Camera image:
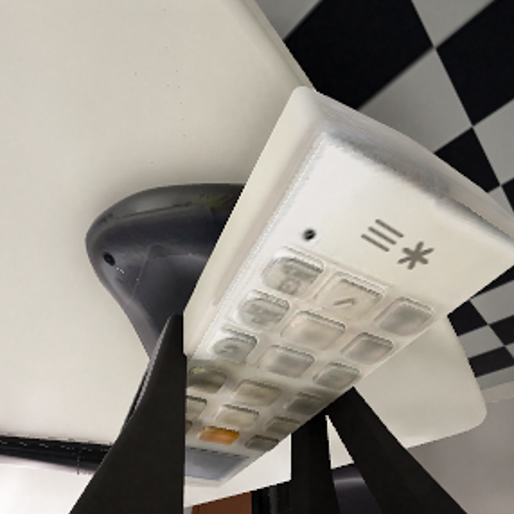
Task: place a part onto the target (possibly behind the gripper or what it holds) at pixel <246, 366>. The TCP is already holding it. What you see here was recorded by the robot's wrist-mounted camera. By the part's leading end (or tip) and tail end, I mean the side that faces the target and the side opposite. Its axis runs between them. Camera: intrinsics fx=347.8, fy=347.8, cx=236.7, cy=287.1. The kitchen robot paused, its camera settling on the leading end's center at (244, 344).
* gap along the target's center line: 6 mm
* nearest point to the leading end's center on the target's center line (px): (246, 381)
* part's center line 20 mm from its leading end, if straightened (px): (246, 407)
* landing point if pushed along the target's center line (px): (244, 329)
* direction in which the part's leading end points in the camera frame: [-0.02, -0.69, 0.73]

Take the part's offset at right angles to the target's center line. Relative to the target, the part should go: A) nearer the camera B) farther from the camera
B

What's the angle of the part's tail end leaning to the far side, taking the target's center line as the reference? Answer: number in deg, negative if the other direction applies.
-4

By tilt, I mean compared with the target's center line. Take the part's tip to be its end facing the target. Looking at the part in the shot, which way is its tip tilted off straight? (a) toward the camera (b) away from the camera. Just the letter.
b
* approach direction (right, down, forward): [0.00, -0.74, 0.67]
